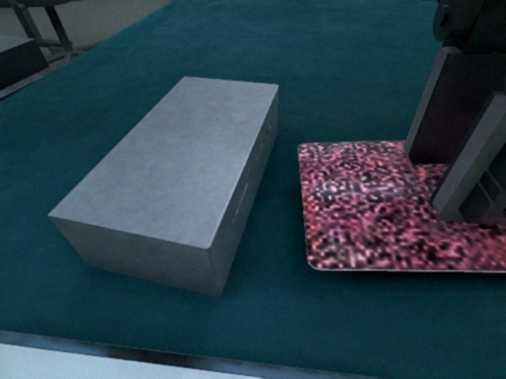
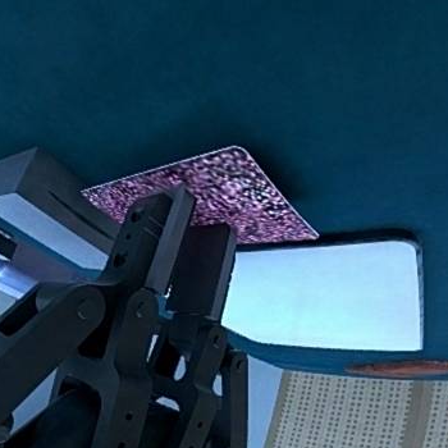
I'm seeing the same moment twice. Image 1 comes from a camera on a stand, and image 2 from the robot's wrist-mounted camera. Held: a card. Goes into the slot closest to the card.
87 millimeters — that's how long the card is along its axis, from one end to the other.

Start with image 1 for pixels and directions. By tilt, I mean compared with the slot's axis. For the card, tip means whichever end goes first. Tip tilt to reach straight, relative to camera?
6.5° away from the camera.

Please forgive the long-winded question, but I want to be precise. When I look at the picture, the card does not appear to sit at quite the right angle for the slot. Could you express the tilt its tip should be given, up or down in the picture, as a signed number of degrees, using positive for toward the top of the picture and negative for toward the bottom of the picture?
+9.5°

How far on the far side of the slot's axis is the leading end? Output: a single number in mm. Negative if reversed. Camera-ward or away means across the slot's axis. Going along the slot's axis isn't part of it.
-3.3

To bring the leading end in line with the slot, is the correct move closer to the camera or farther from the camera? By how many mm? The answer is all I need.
3.3 mm farther
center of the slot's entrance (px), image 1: (255, 163)
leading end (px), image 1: (301, 191)
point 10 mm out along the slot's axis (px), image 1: (282, 167)
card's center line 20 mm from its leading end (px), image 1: (363, 190)
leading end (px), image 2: (124, 223)
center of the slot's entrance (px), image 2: (88, 222)
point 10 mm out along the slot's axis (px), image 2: (101, 222)
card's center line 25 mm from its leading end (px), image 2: (158, 219)
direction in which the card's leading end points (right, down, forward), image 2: [-0.66, 0.10, 0.74]
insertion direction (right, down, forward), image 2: [-0.79, 0.04, 0.61]
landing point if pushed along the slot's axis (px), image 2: (99, 224)
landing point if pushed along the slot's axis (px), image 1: (250, 183)
